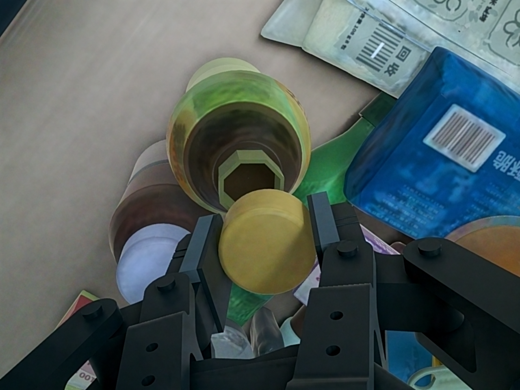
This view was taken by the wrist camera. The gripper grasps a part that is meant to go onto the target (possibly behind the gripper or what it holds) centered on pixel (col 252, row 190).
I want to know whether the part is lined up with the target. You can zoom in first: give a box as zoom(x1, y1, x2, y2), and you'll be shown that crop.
zoom(190, 150, 350, 310)
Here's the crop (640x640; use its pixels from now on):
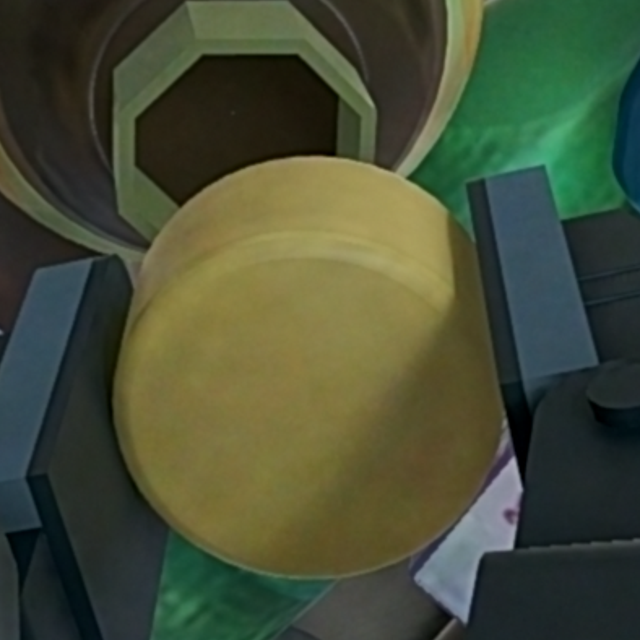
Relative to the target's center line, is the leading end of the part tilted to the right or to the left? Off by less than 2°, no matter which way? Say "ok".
Right
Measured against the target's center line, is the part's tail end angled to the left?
Yes
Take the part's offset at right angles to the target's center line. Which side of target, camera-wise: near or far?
Far.
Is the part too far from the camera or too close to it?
Too far from the camera, by 7.7 mm.
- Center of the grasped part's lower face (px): (315,322)
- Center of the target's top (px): (247,162)
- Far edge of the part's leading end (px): (361,476)
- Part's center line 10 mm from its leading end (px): (311,377)
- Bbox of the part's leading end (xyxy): [132, 151, 498, 480]
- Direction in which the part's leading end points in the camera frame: [0.05, -0.38, 0.93]
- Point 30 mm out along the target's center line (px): (286,294)
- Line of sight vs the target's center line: 21°
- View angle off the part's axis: 26°
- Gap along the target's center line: 20.5 mm
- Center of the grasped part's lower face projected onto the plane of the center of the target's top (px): (285,230)
